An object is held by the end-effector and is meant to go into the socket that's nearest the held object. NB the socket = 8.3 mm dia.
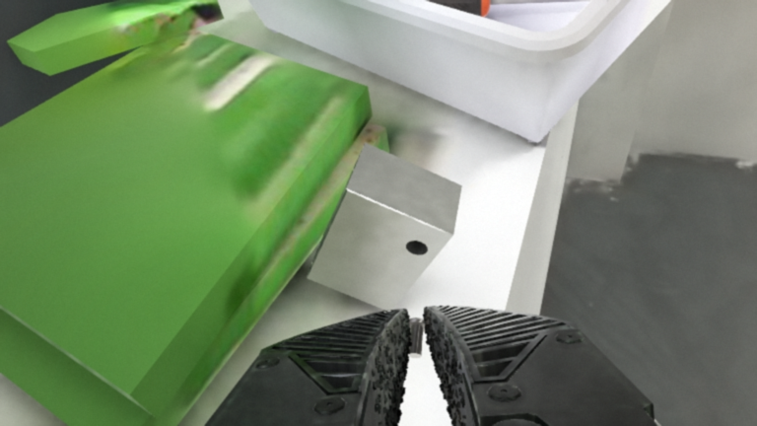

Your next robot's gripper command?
Swing the object's tail end 7° left and 4° toward the camera, pivoting on its leading end. Shift the object 5.5 mm left and 8.8 mm away from the camera. Then guide it straight in.
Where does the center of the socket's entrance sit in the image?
(416, 247)
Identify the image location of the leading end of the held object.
(417, 321)
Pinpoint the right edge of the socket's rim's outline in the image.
(427, 250)
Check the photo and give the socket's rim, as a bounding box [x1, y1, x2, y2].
[405, 240, 427, 255]
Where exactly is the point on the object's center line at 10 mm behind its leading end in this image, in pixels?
(415, 352)
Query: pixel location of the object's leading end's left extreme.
(405, 319)
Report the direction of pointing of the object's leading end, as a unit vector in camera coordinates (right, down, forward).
[0.11, -0.78, 0.62]
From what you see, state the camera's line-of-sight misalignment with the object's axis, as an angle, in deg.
64°
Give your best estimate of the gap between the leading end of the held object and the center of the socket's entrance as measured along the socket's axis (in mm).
35.1 mm
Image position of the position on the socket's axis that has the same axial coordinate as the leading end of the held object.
(397, 330)
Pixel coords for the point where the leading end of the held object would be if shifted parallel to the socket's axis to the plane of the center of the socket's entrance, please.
(434, 236)
